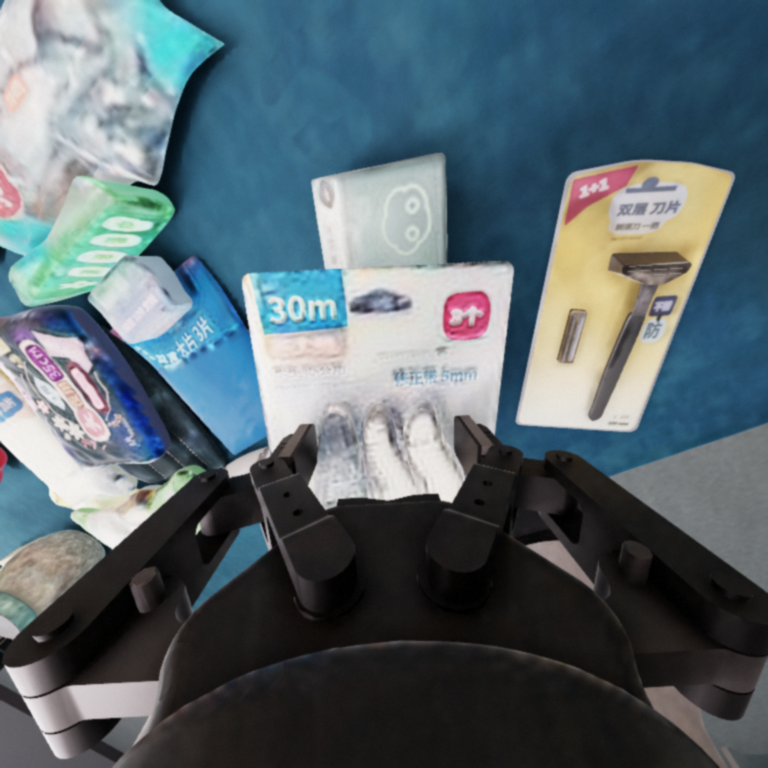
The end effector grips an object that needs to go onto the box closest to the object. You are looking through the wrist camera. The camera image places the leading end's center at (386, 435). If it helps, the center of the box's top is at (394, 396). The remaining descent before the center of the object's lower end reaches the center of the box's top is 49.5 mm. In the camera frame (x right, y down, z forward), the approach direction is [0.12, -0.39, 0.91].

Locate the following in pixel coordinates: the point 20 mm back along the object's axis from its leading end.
(387, 453)
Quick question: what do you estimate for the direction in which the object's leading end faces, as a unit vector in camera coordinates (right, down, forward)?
[-0.03, -0.25, 0.97]
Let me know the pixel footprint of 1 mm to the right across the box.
1.4
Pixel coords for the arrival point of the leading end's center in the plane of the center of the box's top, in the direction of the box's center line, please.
(394, 397)
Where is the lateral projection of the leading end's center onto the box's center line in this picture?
(386, 434)
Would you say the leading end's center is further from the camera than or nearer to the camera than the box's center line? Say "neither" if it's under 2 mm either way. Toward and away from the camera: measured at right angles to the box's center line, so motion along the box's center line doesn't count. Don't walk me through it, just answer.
neither
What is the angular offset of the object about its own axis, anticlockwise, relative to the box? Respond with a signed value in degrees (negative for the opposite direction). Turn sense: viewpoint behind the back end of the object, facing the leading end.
-2
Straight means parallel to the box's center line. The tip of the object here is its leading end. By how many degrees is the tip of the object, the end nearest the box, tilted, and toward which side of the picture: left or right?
7° to the left
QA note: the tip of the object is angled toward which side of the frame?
Left
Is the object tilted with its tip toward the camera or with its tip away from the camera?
It's tilted 10° with its tip away from the camera.
